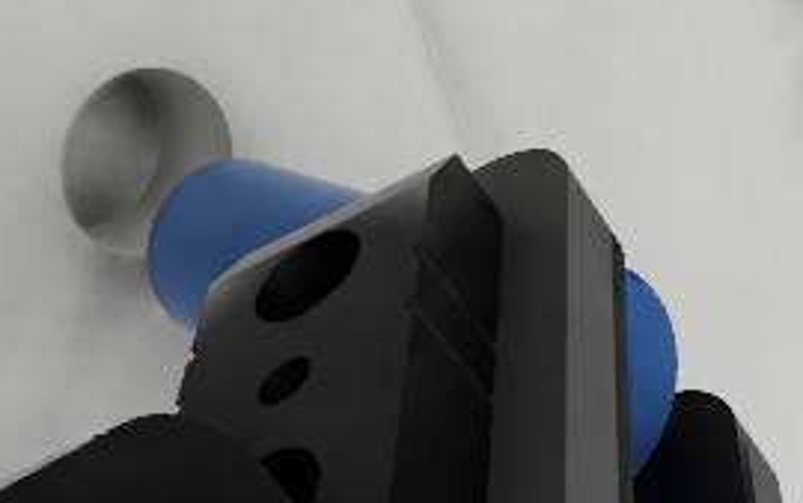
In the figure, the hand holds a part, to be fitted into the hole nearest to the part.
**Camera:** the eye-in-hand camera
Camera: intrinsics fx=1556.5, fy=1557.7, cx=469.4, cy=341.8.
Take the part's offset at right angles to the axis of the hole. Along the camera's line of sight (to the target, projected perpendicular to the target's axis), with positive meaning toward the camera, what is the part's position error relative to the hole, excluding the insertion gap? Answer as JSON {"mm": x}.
{"mm": -4.7}
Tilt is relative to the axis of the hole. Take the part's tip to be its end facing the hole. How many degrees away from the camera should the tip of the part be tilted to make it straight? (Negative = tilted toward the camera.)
-6.3°
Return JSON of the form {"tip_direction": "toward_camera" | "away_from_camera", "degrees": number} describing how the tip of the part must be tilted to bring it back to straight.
{"tip_direction": "toward_camera", "degrees": 6.3}
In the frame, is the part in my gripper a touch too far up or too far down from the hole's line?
down
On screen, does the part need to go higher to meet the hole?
Yes
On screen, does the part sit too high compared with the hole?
No
